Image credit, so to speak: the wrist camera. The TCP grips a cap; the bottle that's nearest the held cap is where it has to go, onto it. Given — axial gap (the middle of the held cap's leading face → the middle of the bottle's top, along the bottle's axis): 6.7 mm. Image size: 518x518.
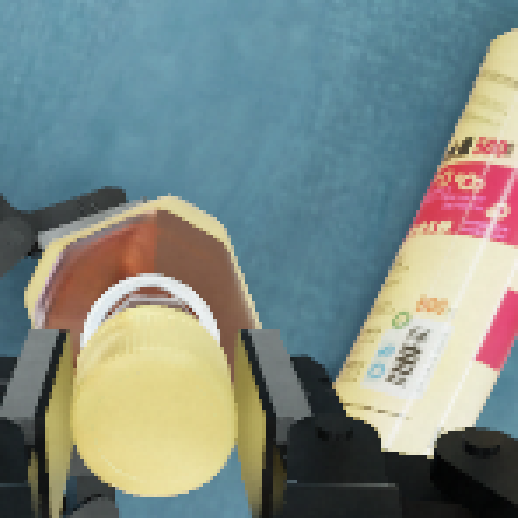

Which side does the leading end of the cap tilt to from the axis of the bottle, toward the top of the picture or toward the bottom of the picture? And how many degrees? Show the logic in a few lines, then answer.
Leading end at [155, 378]
10 mm back along its center line: [156, 402]
If it were straight, that would be at [156, 387]
The difference has a component of 14.8 px toward the bottom of the picture
At about 5.53 px/mm, that's 14.8 / 5.53 = 2.7 mm
Its tail end leans asin(2.7 / 10) = 16° that way, so its leading end points toward the top of the picture
Answer: 16° up
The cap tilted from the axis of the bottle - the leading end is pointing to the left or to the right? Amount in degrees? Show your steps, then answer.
Leading end at [155, 378]
10 mm back along its center line: [156, 402]
If it were straight, that would be at [156, 387]
The difference has a component of 0.1 px to the right
At about 5.67 px/mm, that's 0.1 / 5.67 = 0.0 mm
Its tail end leans asin(0.0 / 10) = 0° that way
Answer: 0°
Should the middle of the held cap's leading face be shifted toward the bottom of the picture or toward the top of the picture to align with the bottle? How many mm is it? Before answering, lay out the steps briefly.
Leading end at [155, 378], bottle at [153, 360]
Gap along the axis ≈ 6.7 mm
Pushed straight on, it lands at [154, 373]
Its miss has a component of 12.5 px toward the bottom of the picture
Scale that way ≈ 5.06 px/mm
Offset = 12.5 / 5.06 = 2.5 mm
Answer: 2.5 mm up
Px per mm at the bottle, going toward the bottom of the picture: 5.1
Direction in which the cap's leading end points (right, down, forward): [-0.06, -0.21, 0.97]
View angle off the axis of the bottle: 8°
